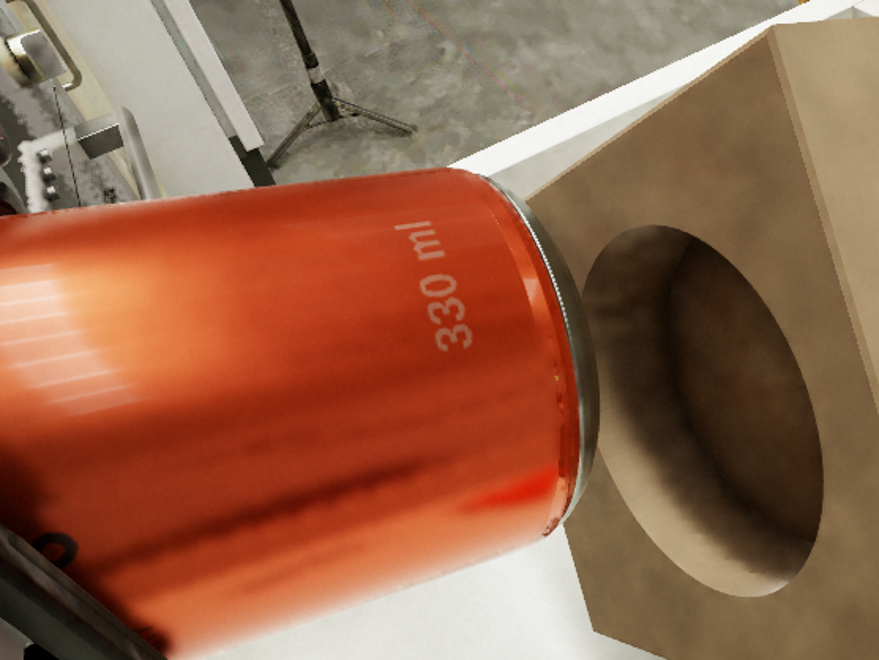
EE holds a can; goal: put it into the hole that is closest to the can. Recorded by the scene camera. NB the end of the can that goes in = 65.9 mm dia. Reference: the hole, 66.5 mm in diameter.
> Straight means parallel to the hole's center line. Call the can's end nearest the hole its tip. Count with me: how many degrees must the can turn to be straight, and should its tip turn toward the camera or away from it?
2 degrees, away from the camera.
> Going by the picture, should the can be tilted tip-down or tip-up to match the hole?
tip-up
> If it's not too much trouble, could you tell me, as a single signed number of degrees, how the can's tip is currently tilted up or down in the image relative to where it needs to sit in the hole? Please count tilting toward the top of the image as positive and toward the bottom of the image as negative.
-3°
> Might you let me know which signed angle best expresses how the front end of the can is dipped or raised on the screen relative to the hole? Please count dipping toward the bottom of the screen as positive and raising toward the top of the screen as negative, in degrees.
+3°
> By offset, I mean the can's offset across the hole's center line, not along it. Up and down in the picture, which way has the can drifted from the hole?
Up
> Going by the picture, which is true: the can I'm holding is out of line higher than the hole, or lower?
higher
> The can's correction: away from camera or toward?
Toward the camera.
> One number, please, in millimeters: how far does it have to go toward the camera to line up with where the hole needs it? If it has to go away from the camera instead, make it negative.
+11 mm
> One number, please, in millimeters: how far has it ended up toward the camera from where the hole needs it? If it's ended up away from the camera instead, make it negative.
-11 mm
